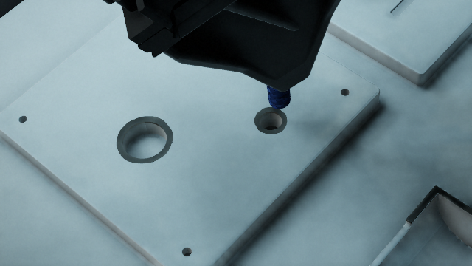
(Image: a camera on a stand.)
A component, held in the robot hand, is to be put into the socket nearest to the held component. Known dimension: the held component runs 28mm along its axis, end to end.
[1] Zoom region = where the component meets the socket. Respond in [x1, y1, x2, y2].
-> [230, 70, 330, 170]
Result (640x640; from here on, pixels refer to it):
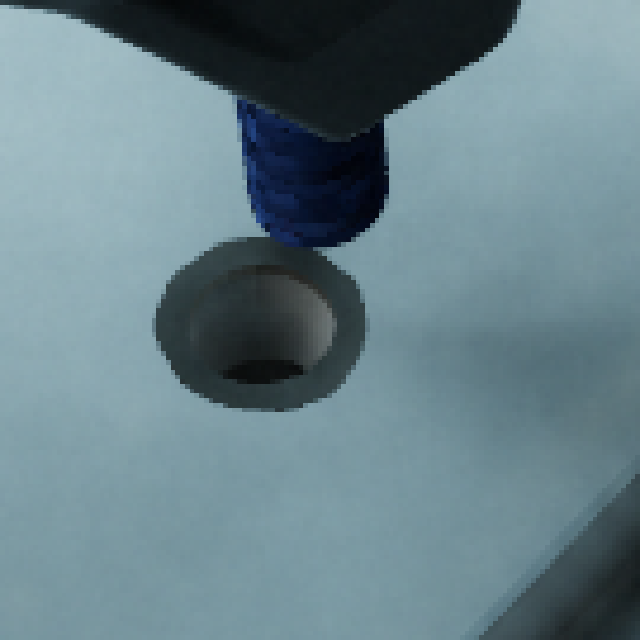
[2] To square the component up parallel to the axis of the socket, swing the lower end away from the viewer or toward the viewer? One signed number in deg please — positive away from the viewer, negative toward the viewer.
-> -2
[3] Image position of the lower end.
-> (318, 191)
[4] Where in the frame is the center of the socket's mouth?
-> (261, 323)
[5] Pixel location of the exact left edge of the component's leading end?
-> (246, 197)
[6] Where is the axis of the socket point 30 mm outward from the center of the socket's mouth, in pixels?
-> (242, 10)
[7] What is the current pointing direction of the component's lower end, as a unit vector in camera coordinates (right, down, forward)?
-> [0.11, 0.54, 0.83]
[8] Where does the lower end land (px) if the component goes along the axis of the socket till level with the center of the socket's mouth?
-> (323, 314)
